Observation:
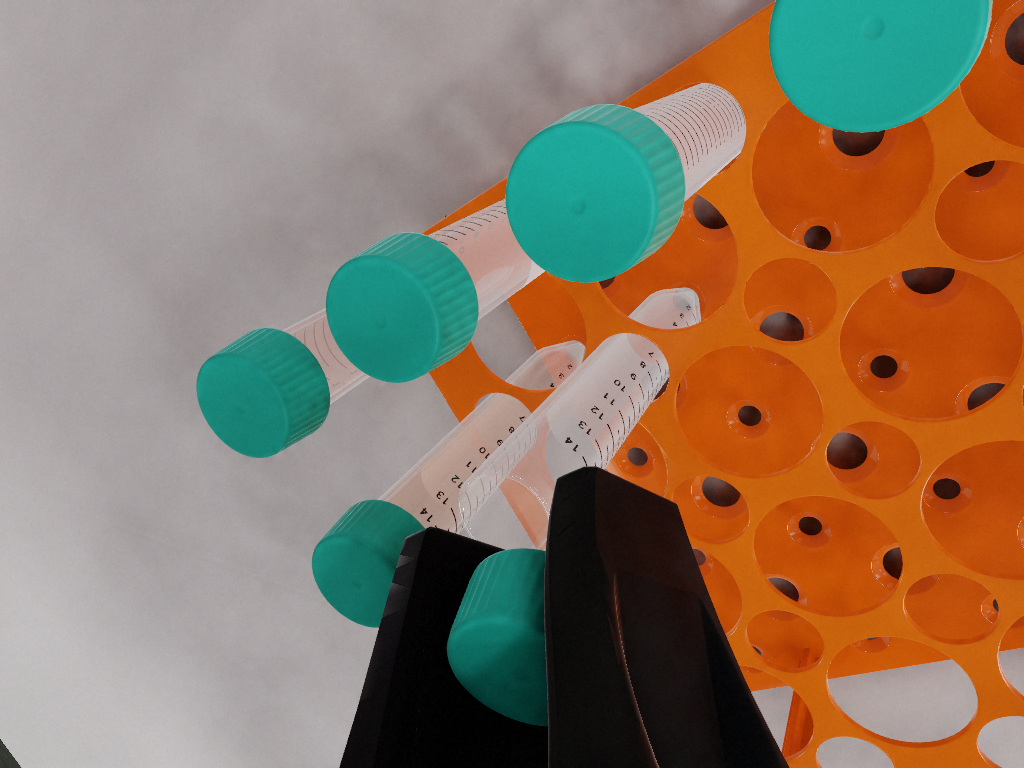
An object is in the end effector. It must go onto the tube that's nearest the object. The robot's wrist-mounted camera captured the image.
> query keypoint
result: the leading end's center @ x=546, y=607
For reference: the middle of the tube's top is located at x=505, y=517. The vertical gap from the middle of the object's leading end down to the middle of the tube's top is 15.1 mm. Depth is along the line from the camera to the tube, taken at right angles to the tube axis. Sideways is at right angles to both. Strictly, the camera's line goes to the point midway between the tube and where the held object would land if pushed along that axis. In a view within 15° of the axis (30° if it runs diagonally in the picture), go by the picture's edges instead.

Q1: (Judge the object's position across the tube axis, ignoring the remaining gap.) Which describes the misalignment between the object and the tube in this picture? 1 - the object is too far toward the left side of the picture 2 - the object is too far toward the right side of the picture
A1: 2
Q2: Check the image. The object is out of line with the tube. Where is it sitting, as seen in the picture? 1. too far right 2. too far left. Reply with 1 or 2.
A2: 1
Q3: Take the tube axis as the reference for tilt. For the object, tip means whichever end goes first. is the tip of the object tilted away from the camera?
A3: no
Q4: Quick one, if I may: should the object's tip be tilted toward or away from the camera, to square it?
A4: Away
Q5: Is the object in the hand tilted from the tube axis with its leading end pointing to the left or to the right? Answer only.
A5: left
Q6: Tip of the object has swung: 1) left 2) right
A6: 1
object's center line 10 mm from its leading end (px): x=522, y=667
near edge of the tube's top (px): x=528, y=481
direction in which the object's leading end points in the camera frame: [0.32, -0.53, 0.78]
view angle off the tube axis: 42°
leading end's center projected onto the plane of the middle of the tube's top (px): x=585, y=544
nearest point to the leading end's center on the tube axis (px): x=458, y=574
